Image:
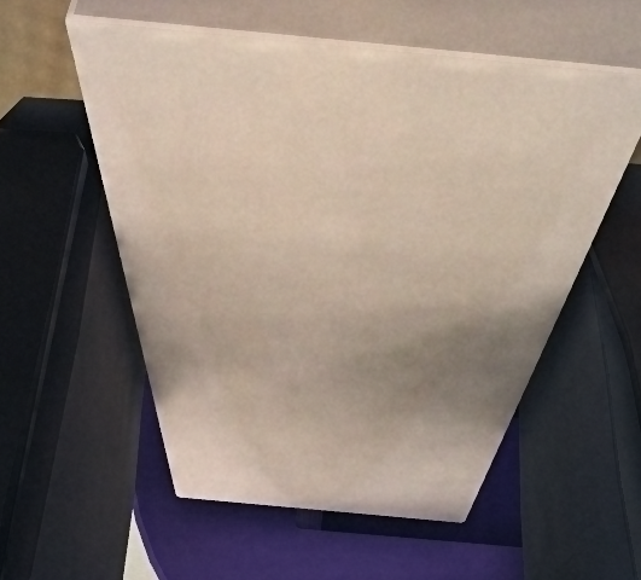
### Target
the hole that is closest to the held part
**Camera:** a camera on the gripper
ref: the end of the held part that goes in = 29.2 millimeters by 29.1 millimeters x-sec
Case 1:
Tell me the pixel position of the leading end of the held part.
(332, 382)
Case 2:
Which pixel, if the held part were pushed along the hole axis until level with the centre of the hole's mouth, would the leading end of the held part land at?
(333, 401)
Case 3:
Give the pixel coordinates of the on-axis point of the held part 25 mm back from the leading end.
(345, 249)
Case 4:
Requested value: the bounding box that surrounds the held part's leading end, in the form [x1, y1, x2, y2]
[174, 260, 467, 525]
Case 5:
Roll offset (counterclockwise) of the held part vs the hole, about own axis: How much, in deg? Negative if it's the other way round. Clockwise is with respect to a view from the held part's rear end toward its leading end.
1
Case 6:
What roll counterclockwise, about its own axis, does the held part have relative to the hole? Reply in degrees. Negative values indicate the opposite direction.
1
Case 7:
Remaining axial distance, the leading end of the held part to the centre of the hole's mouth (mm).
4.4 mm
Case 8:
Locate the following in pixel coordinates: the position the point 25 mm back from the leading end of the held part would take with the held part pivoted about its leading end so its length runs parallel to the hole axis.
(321, 248)
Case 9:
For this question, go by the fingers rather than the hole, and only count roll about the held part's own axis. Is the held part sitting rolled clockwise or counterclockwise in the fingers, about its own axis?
Clockwise
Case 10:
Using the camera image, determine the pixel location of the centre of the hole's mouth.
(449, 406)
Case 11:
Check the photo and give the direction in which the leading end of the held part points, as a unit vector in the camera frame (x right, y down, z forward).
[-0.06, 0.54, 0.84]
